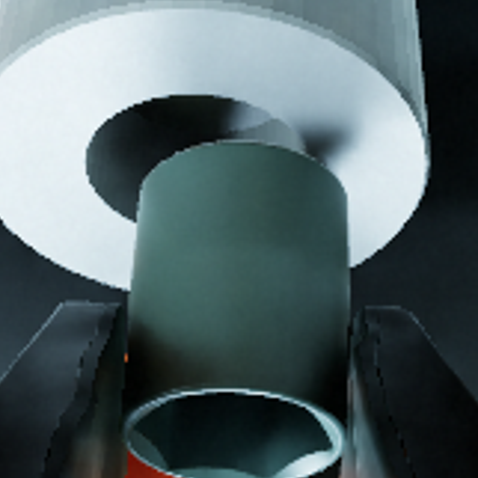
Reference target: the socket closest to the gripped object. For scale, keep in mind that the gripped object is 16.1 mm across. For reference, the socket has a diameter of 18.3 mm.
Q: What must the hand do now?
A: Tilt the gripped object's tail end 5 deg closer to the camera, pivoting on its leading end. Shift the gripped object 3.8 mm left and 2.4 mm farther from the camera. Then guide it straight in.

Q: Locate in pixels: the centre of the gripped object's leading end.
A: [244, 196]

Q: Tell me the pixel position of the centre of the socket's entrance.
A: [197, 169]

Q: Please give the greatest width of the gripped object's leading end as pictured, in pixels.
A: 208

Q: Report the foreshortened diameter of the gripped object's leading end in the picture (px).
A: 114

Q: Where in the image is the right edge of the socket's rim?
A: [311, 175]

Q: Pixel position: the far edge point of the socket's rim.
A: [195, 238]

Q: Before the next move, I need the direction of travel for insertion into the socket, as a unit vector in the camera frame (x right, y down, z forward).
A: [0.03, -0.65, 0.76]

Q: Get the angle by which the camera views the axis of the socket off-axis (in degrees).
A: 52

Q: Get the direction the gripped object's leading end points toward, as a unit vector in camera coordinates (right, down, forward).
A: [0.04, -0.71, 0.71]

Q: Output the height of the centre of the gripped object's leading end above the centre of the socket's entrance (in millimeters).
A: 4.2

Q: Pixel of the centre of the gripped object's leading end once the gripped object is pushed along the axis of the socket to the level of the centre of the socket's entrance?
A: [245, 153]

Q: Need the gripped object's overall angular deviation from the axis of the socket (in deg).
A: 5
